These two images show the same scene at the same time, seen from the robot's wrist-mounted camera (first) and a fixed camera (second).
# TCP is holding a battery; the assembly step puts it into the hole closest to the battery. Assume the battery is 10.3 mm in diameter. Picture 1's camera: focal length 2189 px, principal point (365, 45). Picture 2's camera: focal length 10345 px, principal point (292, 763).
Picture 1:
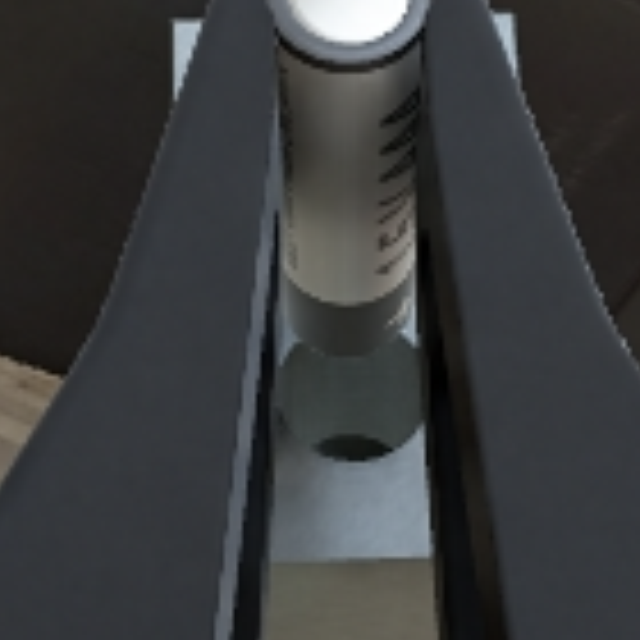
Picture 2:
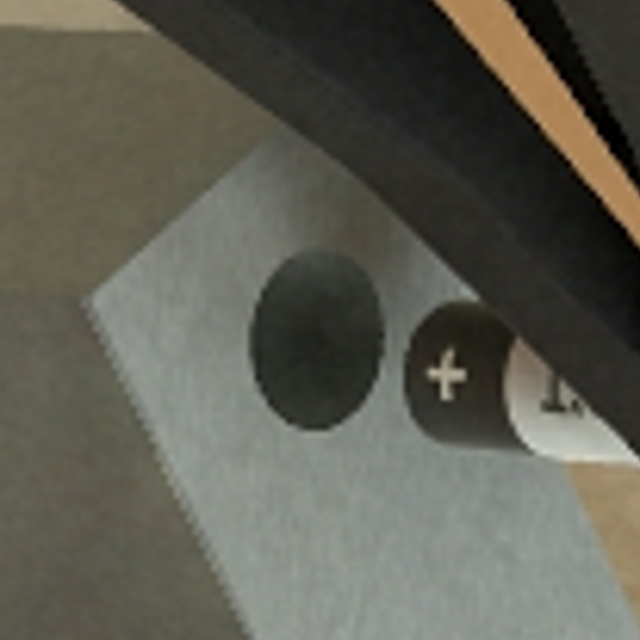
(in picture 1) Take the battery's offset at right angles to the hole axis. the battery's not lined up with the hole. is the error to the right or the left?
to the left
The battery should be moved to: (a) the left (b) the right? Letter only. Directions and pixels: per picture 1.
b
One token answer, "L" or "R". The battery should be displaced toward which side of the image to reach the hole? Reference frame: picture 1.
R
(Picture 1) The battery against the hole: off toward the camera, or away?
away
